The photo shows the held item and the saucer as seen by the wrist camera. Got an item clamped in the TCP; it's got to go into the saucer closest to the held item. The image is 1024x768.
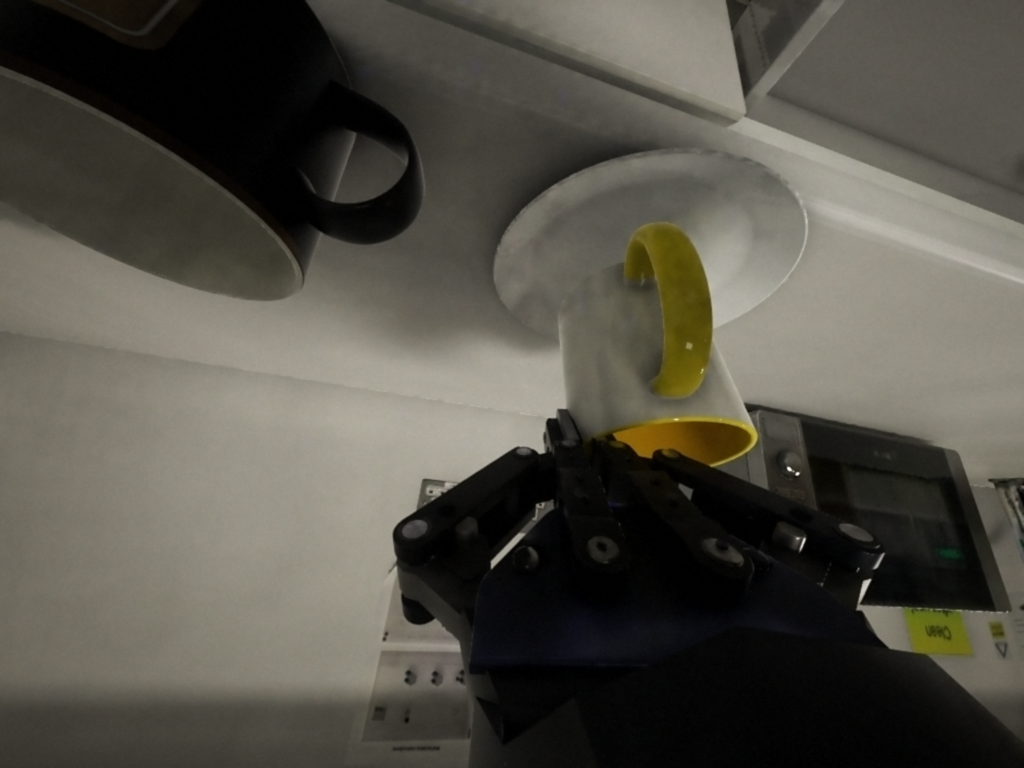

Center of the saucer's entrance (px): (625, 287)
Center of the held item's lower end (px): (620, 312)
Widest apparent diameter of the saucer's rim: 307 px
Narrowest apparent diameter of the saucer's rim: 181 px
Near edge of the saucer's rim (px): (625, 162)
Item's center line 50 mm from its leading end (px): (636, 377)
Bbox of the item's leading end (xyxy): [558, 258, 688, 350]
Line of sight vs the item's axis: 48.0°
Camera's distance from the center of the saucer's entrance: 24.3 cm
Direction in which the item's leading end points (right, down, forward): [0.01, -0.85, 0.53]
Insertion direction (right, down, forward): [0.11, -0.94, 0.31]
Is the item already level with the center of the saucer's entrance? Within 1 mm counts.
No
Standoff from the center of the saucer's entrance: 28.1 mm
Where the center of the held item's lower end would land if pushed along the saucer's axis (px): (620, 275)
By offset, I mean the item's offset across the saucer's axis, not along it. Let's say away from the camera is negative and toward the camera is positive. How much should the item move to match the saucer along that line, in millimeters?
-14.2 mm
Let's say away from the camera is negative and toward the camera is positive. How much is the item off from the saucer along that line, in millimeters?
+14.2 mm
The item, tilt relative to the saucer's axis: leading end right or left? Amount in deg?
Left, 9.7°
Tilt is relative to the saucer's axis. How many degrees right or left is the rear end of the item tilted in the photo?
9.7° right.
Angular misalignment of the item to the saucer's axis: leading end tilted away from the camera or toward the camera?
Away
